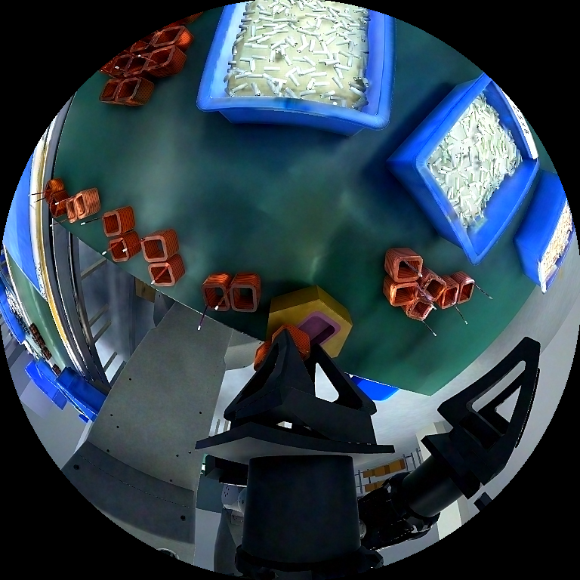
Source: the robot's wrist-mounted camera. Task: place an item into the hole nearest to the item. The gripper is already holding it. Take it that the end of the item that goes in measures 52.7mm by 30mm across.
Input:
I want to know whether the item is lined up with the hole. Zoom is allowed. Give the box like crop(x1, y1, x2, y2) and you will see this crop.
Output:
crop(200, 270, 380, 450)
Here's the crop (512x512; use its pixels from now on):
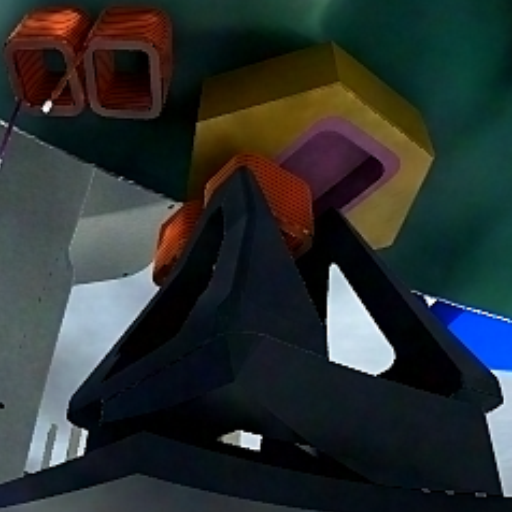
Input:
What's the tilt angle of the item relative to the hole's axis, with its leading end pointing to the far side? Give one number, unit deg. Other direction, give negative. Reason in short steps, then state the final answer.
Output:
Leading end at (232,212)
10 mm back along its center line: (231,234)
If it were straight, that would be at (230,234)
The difference has a component of 0.1 px to the far side
At about 2.01 px/mm, that's 0.1 / 2.01 = 0.0 mm
Its rear end leans asin(0.0 / 10) = 0° that way
So: 0
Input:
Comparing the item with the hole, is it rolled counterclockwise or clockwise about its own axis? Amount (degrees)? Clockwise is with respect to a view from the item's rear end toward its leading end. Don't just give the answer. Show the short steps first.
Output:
Across its leading end, its midline runs from (195,192) to (266,230)
Matched to the hole, that would run from (196,191) to (265,231)
So it's rolled about 1° counterclockwise
So: 1° counterclockwise
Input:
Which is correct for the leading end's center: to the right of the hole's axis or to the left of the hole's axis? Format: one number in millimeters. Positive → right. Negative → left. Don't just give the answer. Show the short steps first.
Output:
Leading end at (232,212), hole at (305,193)
Gap along the axis ≈ 7.7 mm
Pushed straight in, it lands at (233,196)
Its miss has a component of 72.1 px left
Scale that way ≈ 2.89 px/mm
Offset = 72.1 / 2.89 = 24.9 mm
So: -24.9
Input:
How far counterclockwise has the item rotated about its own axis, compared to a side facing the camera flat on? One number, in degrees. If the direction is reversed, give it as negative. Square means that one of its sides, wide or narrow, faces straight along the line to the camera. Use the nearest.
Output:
-36
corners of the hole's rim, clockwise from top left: (221,213), (327,123), (392,169), (286,249)
